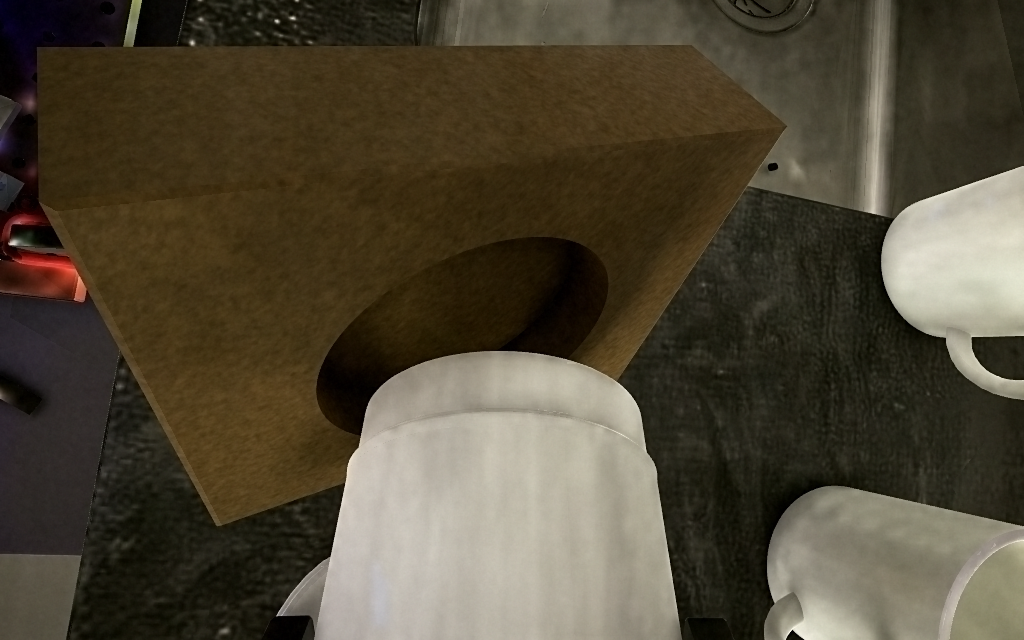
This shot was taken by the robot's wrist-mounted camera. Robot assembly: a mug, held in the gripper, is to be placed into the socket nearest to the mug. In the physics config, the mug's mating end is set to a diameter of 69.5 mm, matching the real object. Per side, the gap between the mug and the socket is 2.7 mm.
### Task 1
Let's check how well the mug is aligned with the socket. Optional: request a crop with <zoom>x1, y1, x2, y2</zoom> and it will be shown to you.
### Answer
<zoom>250, 80, 810, 640</zoom>
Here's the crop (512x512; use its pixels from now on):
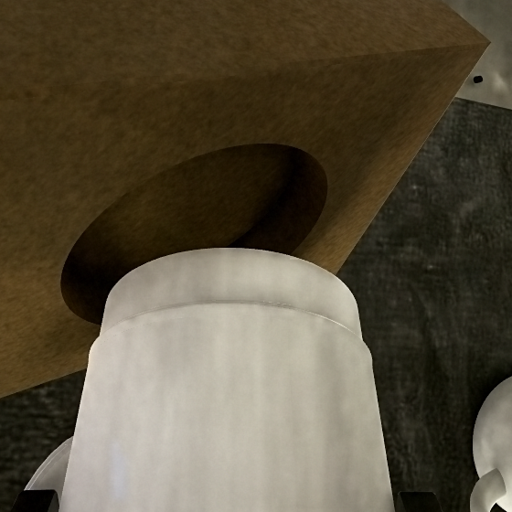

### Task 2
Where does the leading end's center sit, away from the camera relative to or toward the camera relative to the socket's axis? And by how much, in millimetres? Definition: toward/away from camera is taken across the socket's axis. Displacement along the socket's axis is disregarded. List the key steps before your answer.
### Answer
Leading end at (231, 314), socket at (205, 249)
Gap along the axis ≈ 15.3 mm
Pushed straight in, it lands at (209, 268)
Its miss has a component of 19.2 px away from the camera
Scale that way ≈ 1.68 px/mm
Offset = 19.2 / 1.68 = 11.4 mm
Final answer: Away, 11.4 mm

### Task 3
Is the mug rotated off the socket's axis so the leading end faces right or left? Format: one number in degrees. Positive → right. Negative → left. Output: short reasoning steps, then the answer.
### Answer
Leading end at (231, 314)
30 mm back along its center line: (229, 430)
If it were straight, that would be at (285, 419)
The difference has a component of 54.0 px left
At about 4.26 px/mm, that's 54.0 / 4.26 = 12.7 mm
Its rear end leans asin(12.7 / 30) = 25° that way, so its leading end points right
Final answer: +25

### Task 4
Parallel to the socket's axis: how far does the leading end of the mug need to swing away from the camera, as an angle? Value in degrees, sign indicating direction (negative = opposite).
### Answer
-10

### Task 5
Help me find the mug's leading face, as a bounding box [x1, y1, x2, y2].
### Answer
[107, 244, 355, 361]

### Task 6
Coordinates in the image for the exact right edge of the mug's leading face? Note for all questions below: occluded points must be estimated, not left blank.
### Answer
(356, 301)

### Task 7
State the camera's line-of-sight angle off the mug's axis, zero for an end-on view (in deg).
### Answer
63°

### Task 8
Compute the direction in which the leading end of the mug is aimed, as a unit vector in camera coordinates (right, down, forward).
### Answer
[0.01, -0.79, 0.61]
